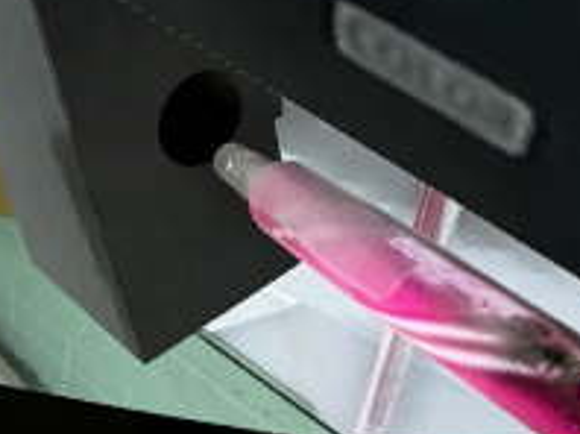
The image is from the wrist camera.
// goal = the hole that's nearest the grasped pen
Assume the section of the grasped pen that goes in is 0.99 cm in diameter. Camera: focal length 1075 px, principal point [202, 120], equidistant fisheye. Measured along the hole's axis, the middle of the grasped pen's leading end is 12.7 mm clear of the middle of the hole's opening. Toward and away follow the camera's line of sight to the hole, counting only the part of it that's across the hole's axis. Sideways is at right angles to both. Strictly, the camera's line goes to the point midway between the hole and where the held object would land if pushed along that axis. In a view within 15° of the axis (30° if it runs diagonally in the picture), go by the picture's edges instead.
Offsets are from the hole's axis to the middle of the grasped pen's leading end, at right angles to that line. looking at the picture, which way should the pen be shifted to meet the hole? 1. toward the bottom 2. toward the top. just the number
2
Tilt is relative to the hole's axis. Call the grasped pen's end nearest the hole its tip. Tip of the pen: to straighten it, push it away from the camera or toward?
Toward
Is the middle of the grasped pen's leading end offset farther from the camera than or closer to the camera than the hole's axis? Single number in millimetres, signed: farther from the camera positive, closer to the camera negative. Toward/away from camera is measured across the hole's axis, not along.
-2.8
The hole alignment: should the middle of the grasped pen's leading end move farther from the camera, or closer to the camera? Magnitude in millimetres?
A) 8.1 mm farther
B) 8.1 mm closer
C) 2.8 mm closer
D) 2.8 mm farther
D
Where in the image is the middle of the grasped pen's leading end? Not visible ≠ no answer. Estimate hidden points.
[230, 160]
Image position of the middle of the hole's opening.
[201, 119]
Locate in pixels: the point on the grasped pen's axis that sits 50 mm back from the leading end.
[450, 310]
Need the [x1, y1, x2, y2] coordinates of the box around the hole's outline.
[158, 69, 241, 167]
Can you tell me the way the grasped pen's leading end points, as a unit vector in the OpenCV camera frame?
[-0.42, -0.27, 0.87]
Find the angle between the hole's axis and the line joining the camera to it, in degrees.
42°
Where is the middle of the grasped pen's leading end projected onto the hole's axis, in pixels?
[253, 148]
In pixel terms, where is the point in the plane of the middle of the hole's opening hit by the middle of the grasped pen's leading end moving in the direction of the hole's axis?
[178, 129]
